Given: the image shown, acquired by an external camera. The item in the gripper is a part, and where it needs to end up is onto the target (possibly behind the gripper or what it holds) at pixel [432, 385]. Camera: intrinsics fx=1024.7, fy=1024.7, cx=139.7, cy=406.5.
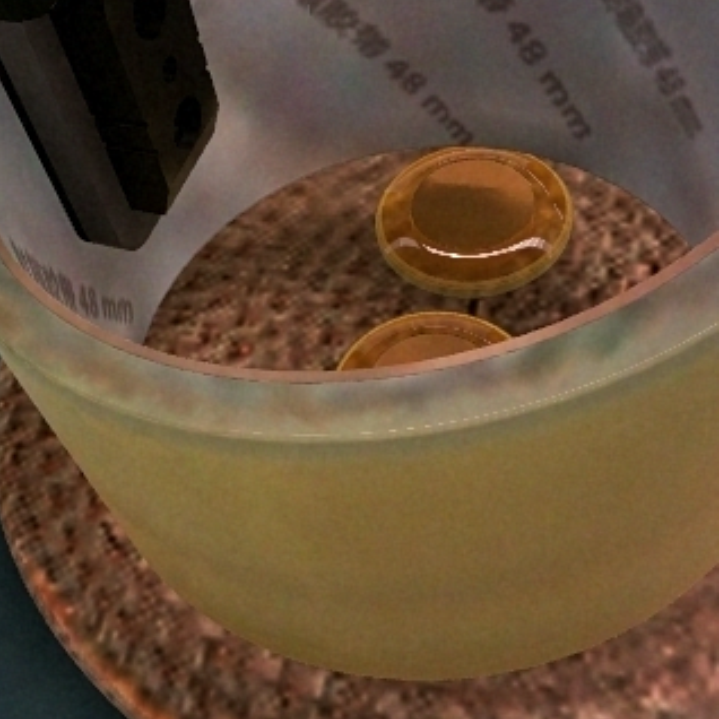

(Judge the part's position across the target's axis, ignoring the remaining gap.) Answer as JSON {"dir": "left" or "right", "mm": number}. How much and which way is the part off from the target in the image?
{"dir": "left", "mm": 3}
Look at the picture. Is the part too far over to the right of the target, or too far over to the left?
left
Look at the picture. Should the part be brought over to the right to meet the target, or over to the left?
right
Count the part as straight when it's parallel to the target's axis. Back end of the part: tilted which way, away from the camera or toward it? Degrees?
Away from the camera, 3°
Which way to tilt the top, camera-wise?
Toward the camera.
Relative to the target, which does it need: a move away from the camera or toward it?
away
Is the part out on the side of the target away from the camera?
No
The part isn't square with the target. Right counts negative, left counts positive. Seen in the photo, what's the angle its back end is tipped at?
3°
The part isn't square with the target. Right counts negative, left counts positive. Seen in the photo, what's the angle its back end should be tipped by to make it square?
-3°
